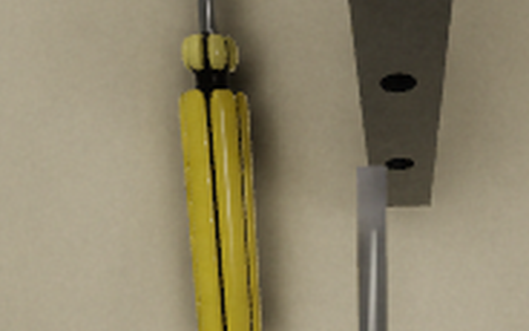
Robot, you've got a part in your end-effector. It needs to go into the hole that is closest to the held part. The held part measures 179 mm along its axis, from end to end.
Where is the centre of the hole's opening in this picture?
(398, 83)
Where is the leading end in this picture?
(371, 166)
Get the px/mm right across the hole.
5.6
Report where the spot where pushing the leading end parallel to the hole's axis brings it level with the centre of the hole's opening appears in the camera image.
(370, 67)
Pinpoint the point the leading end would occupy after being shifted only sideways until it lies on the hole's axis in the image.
(399, 178)
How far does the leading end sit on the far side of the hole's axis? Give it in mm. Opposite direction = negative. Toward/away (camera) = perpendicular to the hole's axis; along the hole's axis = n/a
-5.3
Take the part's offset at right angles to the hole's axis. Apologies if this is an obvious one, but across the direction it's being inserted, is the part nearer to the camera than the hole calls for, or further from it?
nearer
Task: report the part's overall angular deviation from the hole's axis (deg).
1
